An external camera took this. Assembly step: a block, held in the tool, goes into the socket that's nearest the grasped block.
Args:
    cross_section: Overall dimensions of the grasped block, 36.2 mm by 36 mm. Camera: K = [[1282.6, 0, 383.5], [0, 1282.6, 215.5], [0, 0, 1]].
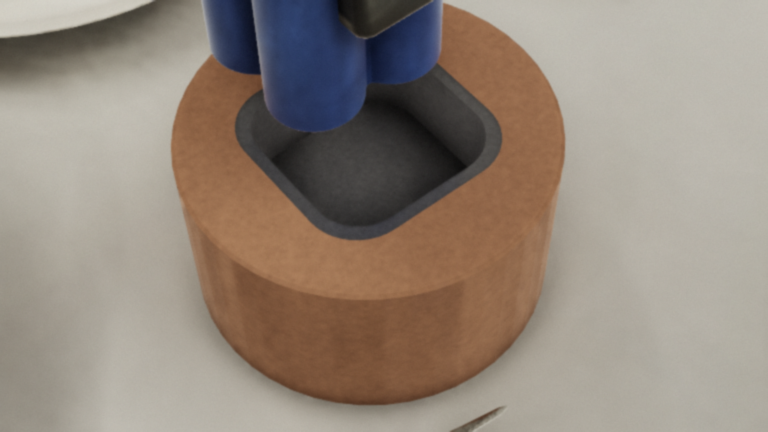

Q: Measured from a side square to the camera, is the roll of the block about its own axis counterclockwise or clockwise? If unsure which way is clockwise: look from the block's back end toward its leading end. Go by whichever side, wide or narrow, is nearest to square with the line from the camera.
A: counterclockwise
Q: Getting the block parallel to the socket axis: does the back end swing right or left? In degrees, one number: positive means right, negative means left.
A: 0
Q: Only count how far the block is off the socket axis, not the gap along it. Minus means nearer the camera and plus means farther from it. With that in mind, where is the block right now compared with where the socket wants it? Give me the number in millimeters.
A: +8.8 mm
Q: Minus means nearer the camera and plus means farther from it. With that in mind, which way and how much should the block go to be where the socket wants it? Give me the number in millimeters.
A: -8.8 mm
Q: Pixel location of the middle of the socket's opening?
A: [367, 130]
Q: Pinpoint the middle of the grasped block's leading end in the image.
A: [324, 44]
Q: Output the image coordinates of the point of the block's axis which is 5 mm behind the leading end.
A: [323, 25]
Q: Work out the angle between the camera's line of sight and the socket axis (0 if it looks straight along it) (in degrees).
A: 39°
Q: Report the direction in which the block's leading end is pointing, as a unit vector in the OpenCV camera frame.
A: [0.01, 0.59, 0.81]
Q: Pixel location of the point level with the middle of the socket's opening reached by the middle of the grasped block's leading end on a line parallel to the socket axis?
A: [328, 97]
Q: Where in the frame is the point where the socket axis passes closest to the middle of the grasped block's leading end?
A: [366, 78]
